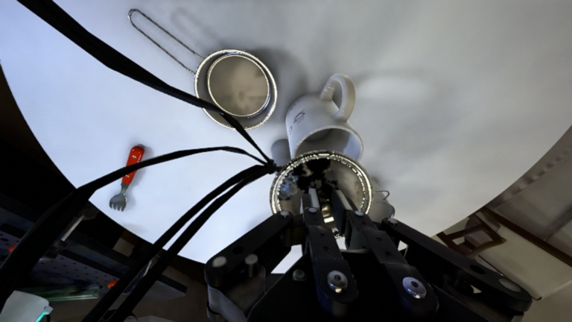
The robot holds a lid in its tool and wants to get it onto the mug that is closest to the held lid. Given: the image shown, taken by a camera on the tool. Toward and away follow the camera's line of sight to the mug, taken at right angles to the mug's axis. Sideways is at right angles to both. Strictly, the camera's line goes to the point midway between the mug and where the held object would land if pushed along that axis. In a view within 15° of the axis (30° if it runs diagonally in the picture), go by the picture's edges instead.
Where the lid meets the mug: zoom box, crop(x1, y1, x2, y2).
crop(230, 100, 400, 270)
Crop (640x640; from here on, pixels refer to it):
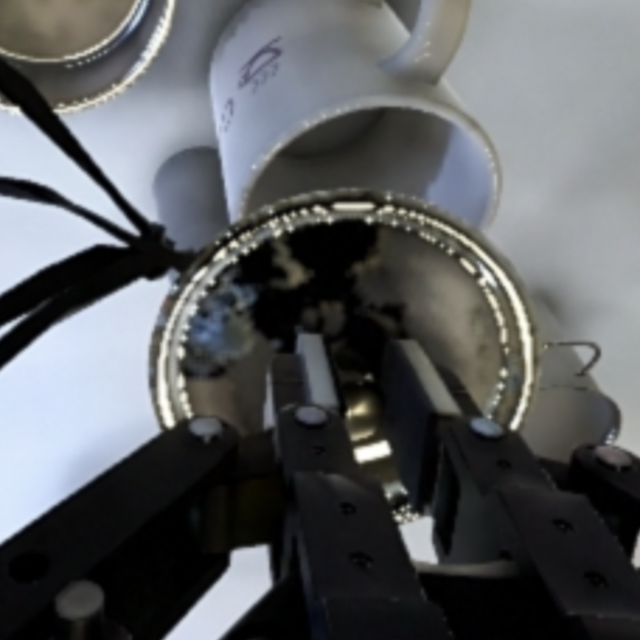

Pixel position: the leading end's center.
[339, 371]

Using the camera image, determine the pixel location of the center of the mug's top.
[367, 218]

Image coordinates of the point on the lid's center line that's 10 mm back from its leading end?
[346, 392]

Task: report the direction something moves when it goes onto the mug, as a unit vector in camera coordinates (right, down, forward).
[-0.08, -0.62, 0.78]

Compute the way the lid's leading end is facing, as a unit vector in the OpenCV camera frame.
[0.03, -0.32, 0.95]

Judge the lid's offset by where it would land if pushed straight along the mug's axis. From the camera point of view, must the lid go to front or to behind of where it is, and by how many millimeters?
To front, 3.6 mm

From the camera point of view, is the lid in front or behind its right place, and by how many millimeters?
Behind, 3.6 mm

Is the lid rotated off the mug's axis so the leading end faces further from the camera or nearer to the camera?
further

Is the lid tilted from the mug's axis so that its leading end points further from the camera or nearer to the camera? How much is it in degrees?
20.6 deg further
